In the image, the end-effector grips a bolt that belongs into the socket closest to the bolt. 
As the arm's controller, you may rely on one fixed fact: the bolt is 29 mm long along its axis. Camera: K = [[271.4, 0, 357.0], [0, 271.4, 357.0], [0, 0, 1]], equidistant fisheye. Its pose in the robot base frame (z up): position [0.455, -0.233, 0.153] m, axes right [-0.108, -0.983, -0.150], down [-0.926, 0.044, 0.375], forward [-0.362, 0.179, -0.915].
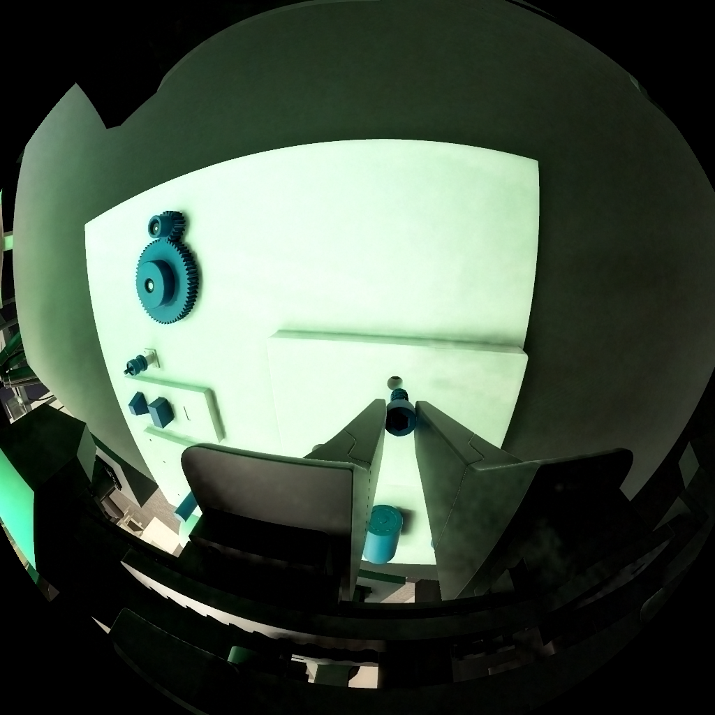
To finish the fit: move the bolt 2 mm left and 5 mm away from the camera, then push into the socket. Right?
Not yet. Swing the bolt's back end 8.7 degrees away from the camera, pivoting on its leading end. Then make that move, and push it straight in.

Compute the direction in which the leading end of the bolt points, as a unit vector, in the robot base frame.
[-0.15, 0.02, -0.99]

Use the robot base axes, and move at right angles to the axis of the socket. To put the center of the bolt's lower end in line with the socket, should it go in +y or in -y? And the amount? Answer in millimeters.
+y, 3 mm

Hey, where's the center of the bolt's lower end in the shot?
(399, 395)

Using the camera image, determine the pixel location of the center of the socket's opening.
(395, 383)

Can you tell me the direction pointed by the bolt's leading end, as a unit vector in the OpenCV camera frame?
[0.14, -0.23, 0.96]

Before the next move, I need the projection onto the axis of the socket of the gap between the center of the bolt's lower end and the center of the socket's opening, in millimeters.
21 mm

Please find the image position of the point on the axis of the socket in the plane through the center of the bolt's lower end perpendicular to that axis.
(394, 403)

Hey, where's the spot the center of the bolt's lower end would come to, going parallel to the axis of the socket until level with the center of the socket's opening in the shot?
(399, 376)

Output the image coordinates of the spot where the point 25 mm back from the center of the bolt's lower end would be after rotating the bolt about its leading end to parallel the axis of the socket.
(398, 427)

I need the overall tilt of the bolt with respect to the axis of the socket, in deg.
8.7 degrees
